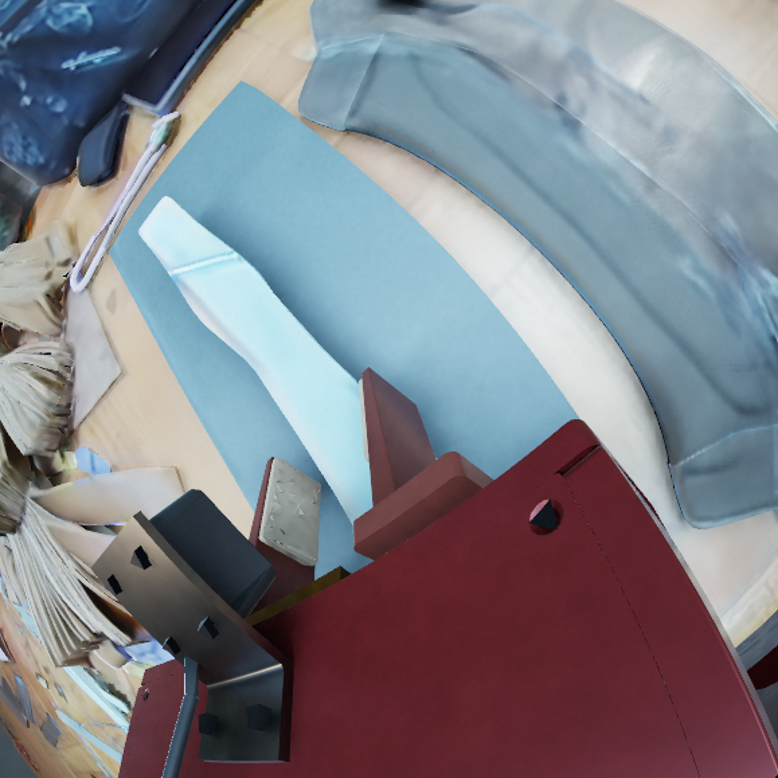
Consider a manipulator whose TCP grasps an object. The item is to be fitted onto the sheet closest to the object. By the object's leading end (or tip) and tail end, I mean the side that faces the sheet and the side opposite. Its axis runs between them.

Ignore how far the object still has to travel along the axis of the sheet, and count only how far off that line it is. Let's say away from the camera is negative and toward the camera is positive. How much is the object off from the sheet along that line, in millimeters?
-4.4 mm
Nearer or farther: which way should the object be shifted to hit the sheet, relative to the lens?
Nearer
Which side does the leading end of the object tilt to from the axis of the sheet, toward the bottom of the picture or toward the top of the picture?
Up
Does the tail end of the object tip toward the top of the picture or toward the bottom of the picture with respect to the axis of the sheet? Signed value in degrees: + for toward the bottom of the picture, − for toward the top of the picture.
+7.7
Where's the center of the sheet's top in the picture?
(353,439)
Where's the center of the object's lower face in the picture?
(318,403)
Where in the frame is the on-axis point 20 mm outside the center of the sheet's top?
(331,447)
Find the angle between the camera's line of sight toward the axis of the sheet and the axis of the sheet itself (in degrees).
24.1
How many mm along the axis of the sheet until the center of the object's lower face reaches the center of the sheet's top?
14.3 mm
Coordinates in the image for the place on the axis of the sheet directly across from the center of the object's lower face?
(338,444)
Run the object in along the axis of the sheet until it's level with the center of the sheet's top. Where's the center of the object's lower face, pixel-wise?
(334,402)
